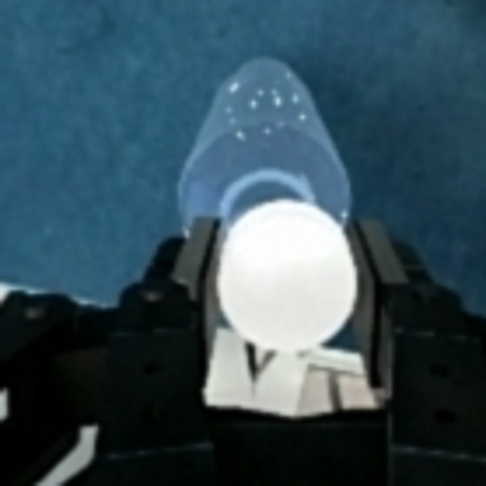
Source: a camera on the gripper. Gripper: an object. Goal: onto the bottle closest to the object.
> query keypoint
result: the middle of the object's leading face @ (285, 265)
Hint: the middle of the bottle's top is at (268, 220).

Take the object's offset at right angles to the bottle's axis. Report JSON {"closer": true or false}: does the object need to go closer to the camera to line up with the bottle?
{"closer": false}
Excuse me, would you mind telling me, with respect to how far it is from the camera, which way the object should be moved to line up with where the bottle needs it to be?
Farther from the camera
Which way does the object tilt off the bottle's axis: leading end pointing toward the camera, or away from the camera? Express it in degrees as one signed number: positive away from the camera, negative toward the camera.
6
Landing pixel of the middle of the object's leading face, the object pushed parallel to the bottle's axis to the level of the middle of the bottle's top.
(280, 205)
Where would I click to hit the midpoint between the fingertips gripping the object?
(286, 267)
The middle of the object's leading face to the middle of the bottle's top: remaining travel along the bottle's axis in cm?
Can't tell exactly at this size: probably 3.00 to 5.10 cm. A closer look would help.
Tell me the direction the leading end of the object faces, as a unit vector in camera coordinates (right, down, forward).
[-0.02, -0.09, 1.00]
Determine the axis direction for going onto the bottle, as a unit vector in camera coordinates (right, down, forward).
[-0.03, -0.19, 0.98]
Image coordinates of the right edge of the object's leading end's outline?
(351, 261)
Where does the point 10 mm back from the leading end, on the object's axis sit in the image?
(287, 279)
